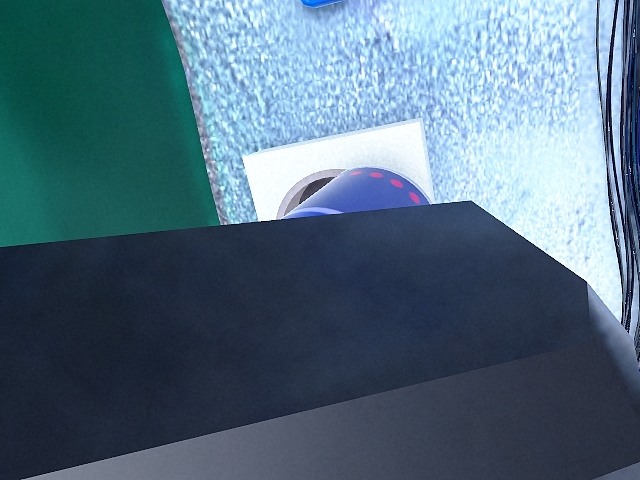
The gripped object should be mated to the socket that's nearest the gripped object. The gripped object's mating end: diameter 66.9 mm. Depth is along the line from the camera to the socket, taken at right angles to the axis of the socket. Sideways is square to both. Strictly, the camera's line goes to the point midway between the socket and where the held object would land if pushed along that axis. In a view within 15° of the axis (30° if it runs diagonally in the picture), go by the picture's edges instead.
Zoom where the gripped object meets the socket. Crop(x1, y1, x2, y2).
crop(200, 80, 550, 430)
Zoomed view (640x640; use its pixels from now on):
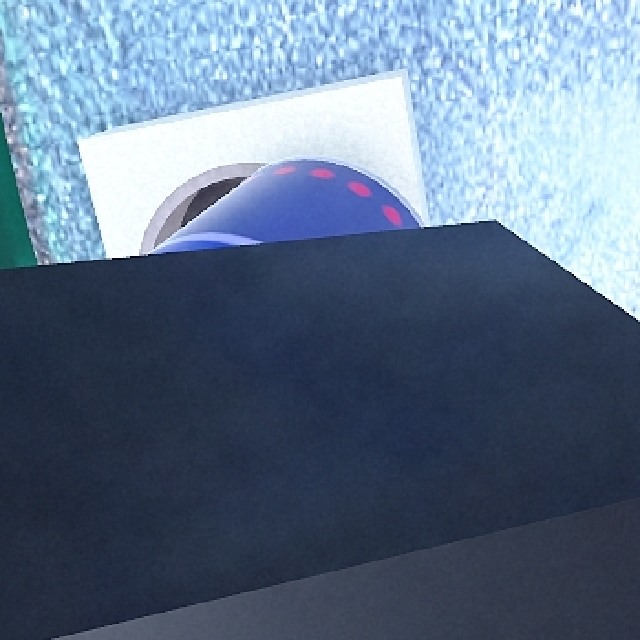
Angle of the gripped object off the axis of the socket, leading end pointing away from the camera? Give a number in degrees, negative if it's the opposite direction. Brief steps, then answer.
If it were straight, the gripped object would be seen about 19° from end-on
It's seen about 33° from end-on
Its rear end leans 33 - 19 = 14° away from the camera, so its leading end points towards the camera
Answer: -14
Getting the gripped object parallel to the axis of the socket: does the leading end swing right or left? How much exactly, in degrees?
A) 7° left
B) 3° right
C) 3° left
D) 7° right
A
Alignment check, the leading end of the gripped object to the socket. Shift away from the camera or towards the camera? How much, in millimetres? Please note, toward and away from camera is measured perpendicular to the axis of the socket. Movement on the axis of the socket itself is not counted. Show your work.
Leading end at (323, 269), socket at (254, 285)
Gap along the axis ≈ 13.6 mm
Pushed straight in, it lands at (329, 256)
Its miss has a component of 63.7 px towards the camera
Scale that way ≈ 3.11 px/mm
Offset = 63.7 / 3.11 = 20.5 mm
Answer: 20.5 mm away
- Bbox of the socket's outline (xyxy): [149, 177, 365, 386]
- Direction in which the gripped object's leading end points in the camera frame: [0.46, -0.43, 0.78]
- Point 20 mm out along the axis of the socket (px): (239, 307)
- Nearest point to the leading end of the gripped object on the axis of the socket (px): (244, 300)
